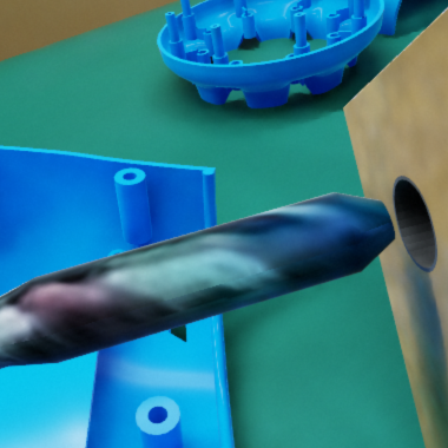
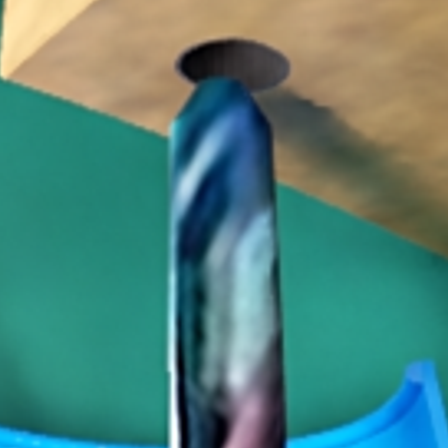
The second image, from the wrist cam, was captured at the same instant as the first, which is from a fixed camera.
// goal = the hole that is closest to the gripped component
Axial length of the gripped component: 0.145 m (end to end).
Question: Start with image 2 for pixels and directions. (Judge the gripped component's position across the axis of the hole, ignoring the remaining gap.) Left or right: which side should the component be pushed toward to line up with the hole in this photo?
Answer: right
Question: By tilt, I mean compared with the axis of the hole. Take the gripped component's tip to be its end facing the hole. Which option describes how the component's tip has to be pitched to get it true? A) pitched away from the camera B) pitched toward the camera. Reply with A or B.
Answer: A
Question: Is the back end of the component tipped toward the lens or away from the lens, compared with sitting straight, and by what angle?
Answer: Away from the lens, 4°
